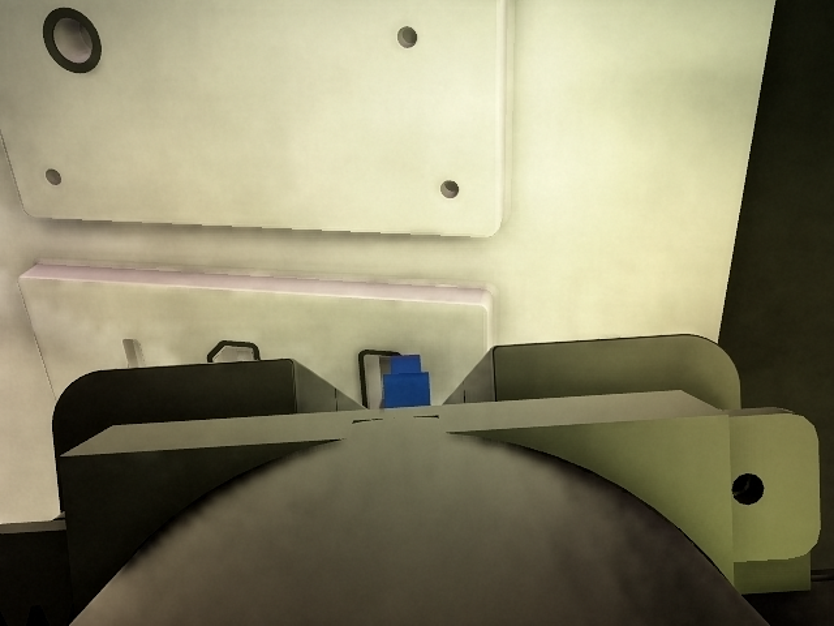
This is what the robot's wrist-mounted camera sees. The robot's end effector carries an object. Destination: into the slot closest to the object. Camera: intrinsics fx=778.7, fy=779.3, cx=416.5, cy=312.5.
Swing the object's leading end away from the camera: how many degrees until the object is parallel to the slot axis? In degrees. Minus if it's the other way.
-5
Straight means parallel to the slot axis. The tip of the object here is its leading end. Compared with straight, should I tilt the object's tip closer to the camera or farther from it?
Closer to the camera.
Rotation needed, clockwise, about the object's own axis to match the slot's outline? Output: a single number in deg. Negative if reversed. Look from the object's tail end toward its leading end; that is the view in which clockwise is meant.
0
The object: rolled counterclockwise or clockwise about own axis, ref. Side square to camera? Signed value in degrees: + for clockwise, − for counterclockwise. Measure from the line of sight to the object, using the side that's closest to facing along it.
-1
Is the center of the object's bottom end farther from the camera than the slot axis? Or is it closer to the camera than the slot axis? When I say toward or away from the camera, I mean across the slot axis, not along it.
closer
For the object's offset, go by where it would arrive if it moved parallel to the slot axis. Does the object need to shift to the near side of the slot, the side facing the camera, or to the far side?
far
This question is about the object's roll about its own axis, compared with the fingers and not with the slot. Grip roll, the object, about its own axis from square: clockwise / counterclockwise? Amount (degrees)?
clockwise, 1 deg
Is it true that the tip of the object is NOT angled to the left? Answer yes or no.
no
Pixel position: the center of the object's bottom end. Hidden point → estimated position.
(407, 388)
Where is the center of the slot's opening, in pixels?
(383, 392)
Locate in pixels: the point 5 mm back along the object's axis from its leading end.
(407, 401)
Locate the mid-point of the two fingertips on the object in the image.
(415, 446)
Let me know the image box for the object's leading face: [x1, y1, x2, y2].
[390, 354, 423, 421]
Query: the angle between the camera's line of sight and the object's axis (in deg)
34 deg
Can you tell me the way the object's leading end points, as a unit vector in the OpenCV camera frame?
[-0.04, -0.47, 0.88]
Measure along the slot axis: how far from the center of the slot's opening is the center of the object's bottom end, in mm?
5 mm
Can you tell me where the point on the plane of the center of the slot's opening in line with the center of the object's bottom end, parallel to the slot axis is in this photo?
(411, 377)
